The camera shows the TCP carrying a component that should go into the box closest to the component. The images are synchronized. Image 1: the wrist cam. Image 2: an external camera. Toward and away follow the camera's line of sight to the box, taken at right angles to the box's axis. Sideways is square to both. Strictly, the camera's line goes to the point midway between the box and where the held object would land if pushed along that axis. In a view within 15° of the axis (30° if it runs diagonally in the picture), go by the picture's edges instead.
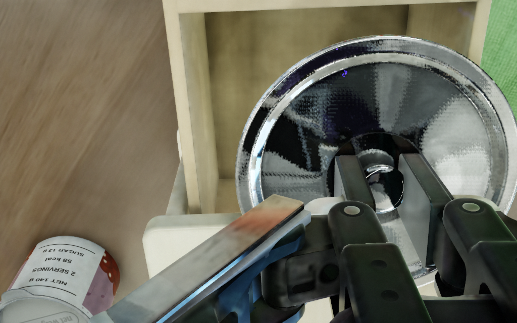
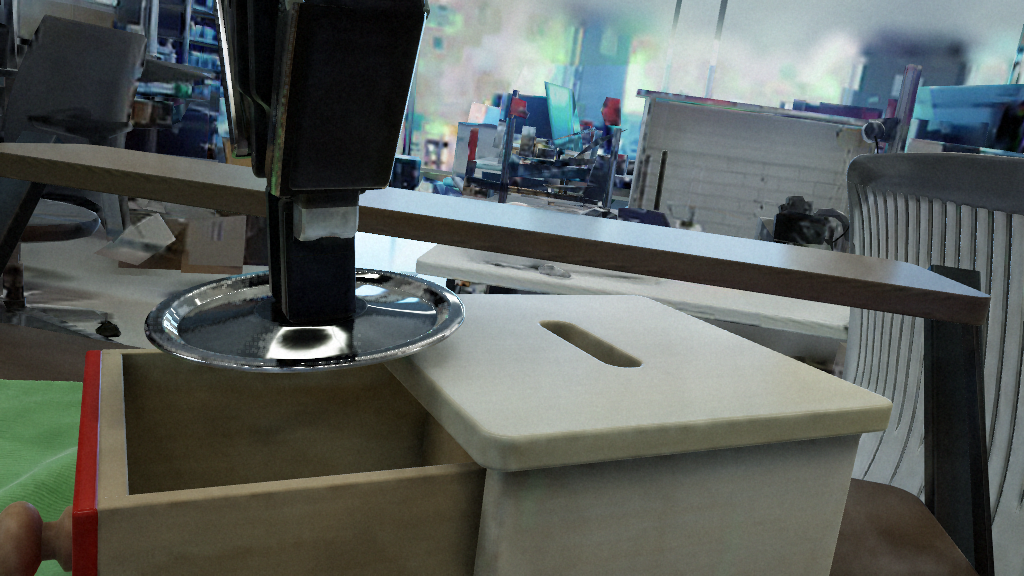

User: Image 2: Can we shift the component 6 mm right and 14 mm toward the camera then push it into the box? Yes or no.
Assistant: No. Swing the component's tail end 6° right and 4° away from the camera, pivoting on its leading end. Then make that move, and push it straight in.
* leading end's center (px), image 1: (373, 176)
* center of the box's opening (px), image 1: (323, 152)
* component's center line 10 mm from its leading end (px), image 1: (379, 187)
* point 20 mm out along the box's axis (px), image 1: (329, 178)
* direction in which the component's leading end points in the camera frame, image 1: [0.04, -0.37, 0.93]
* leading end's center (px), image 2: (312, 318)
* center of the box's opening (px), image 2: (323, 401)
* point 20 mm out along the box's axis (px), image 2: (329, 340)
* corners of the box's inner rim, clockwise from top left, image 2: (121, 353), (433, 348), (559, 456), (127, 495)
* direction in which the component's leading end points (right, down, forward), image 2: [-0.03, 0.96, 0.29]
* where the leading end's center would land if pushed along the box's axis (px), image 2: (307, 384)
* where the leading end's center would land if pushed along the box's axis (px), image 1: (361, 146)

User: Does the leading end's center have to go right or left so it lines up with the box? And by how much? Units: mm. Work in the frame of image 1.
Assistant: left, 15 mm

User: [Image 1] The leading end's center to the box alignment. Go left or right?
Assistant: left
